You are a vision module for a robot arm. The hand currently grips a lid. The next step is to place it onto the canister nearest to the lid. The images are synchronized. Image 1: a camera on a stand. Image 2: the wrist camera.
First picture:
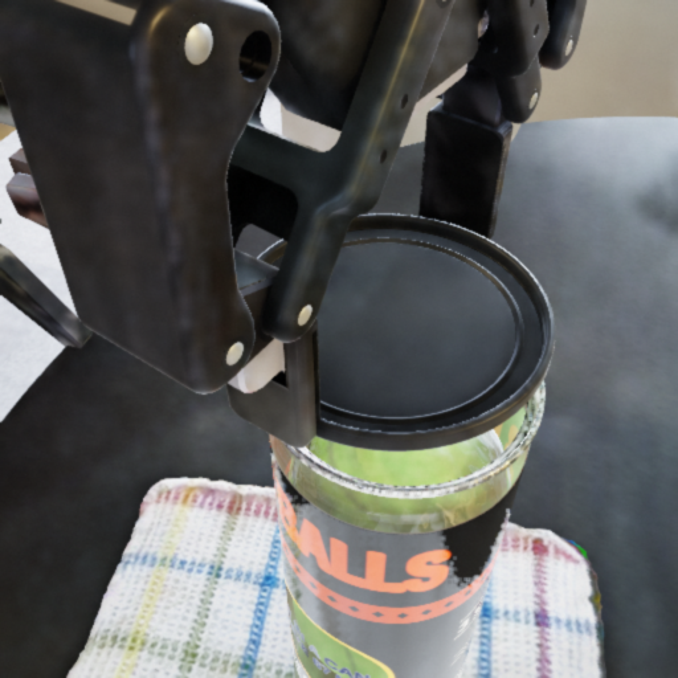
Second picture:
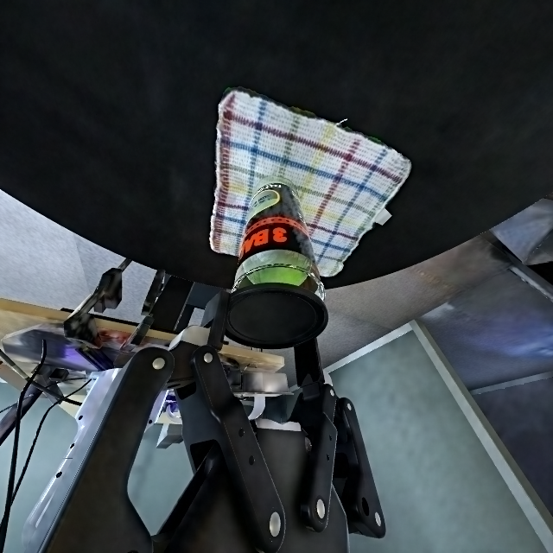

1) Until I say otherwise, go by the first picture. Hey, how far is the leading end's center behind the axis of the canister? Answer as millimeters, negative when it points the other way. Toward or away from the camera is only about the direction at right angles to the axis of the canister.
3.6
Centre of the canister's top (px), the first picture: (401, 372)
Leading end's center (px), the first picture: (388, 323)
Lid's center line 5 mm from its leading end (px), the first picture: (389, 309)
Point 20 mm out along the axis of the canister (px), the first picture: (406, 317)
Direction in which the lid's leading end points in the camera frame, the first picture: [0.00, 0.71, 0.71]
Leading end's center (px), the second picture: (272, 318)
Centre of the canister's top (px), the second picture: (278, 301)
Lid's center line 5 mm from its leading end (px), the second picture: (272, 324)
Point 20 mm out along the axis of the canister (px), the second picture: (278, 323)
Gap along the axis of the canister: 14.1 mm
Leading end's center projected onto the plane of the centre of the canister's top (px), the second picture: (272, 304)
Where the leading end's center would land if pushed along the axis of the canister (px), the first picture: (386, 361)

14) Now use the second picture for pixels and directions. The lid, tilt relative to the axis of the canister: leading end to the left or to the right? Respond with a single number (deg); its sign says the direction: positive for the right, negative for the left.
0
